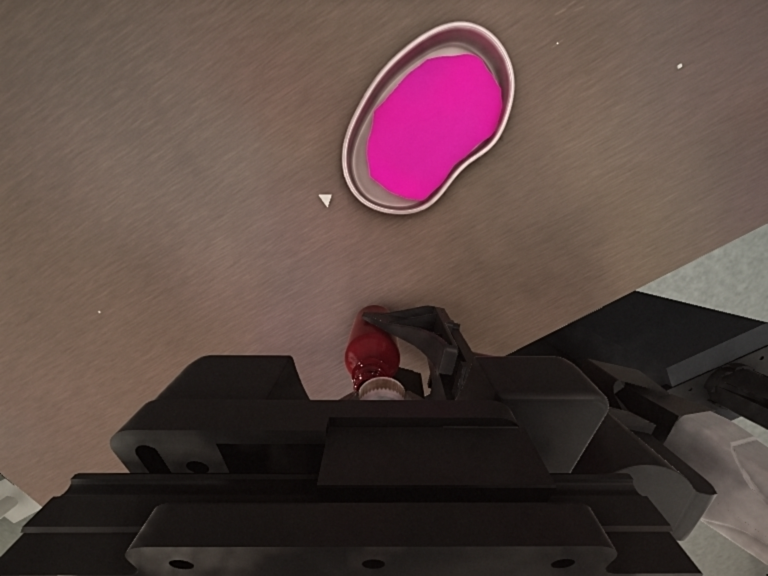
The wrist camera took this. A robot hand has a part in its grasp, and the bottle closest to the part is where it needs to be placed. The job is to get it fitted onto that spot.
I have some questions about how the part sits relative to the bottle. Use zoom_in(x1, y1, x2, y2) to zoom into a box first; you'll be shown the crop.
zoom_in(320, 290, 460, 430)
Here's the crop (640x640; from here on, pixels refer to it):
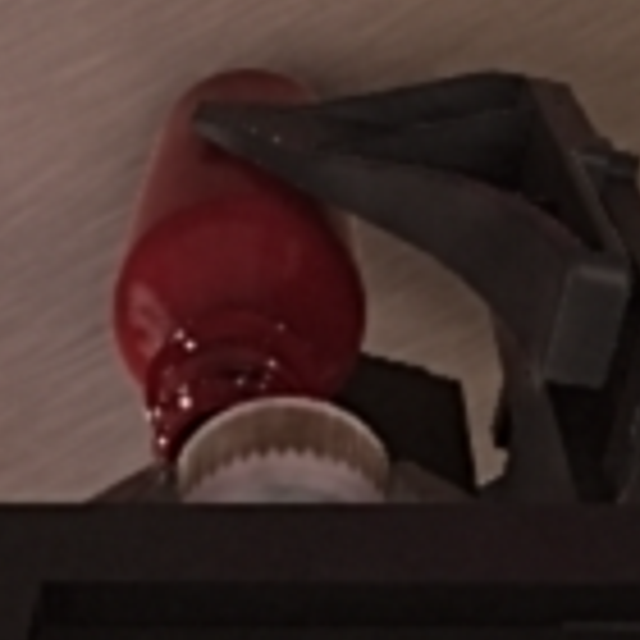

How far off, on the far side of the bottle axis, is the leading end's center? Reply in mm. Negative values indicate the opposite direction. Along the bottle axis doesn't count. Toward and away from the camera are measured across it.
-17.3

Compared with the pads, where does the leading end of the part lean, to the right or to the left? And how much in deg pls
Unclear from this view: probably between 37° left and 21° right. A closer look or another angle would help.

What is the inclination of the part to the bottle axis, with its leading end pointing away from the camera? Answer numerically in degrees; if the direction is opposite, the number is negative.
-5

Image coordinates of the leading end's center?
(283, 486)

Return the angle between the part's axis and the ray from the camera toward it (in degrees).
43°

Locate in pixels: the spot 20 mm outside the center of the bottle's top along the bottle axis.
(226, 550)

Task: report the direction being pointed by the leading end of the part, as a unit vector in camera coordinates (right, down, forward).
[-0.02, -0.32, 0.95]

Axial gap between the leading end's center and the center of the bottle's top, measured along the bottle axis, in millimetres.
27.9 mm

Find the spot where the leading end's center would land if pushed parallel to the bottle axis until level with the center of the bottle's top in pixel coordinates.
(281, 372)
